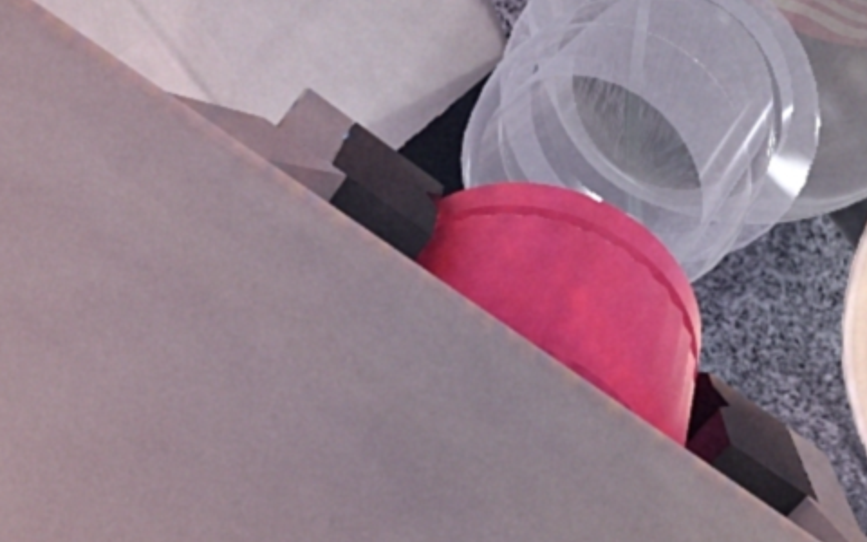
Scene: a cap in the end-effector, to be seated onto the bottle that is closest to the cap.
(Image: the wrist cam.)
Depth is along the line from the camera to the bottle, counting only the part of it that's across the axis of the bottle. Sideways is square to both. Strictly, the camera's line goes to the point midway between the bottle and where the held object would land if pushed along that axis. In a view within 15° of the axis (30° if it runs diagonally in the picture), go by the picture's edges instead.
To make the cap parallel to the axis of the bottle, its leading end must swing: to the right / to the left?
Right
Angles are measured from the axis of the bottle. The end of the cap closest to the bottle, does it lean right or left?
It leans left.
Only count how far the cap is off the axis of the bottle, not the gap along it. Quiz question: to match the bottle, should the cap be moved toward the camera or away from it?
Toward it
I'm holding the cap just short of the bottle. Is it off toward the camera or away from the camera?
It's off away from the camera.
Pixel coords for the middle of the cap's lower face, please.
(533, 326)
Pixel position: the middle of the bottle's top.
(586, 190)
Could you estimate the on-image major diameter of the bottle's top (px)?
285 px
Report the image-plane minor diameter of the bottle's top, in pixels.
237 px
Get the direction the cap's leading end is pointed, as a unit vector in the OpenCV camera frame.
[0.20, -0.60, 0.77]
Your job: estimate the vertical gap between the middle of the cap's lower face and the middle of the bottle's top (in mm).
4 mm
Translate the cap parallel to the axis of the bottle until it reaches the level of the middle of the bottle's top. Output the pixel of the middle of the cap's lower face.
(552, 303)
